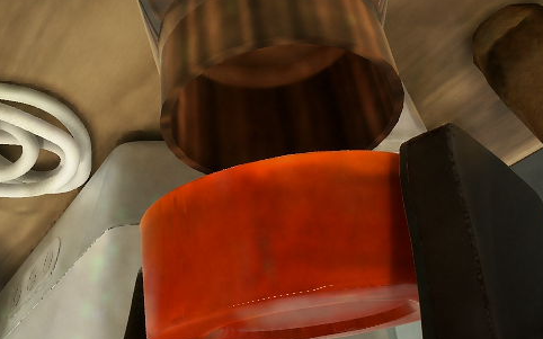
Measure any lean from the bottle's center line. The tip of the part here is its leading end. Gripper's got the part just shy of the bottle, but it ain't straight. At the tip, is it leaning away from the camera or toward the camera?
Toward
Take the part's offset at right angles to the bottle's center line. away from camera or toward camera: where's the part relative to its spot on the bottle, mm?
away from camera, 5 mm
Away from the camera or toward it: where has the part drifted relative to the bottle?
Away from it
